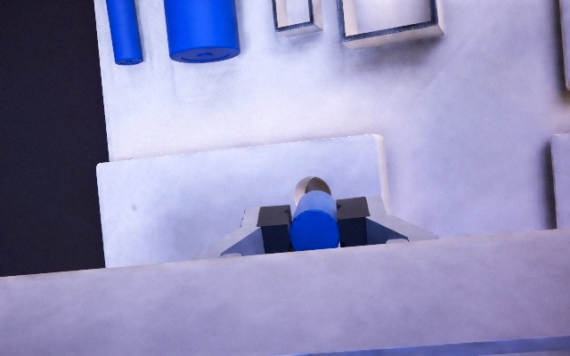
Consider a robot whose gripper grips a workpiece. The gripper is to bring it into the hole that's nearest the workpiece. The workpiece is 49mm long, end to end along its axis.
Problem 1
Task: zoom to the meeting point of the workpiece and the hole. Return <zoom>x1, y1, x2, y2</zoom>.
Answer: <zoom>190, 60, 430, 300</zoom>
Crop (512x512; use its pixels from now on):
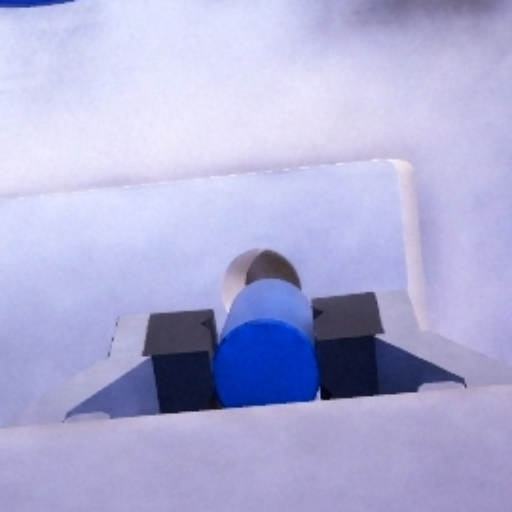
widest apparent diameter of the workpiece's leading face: 86 px
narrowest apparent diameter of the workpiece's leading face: 84 px
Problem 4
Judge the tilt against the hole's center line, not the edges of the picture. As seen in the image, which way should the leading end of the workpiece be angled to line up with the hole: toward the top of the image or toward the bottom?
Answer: bottom
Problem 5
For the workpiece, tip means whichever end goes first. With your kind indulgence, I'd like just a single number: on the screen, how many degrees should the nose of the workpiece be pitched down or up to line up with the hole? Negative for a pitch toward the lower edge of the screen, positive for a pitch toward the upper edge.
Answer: -7°
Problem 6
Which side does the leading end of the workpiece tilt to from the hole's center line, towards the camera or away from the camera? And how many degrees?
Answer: 17° away
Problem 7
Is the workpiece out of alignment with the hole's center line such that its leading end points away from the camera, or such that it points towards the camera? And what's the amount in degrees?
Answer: 17° away
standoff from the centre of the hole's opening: 0.025 m
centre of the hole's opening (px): [260, 291]
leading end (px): [270, 320]
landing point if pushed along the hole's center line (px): [311, 307]
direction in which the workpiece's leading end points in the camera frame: [0.07, -0.10, 0.99]
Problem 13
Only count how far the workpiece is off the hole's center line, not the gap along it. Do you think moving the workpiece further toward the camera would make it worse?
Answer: Yes
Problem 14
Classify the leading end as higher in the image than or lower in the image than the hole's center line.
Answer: lower
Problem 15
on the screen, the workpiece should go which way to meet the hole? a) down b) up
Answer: b
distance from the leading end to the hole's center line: 0.011 m
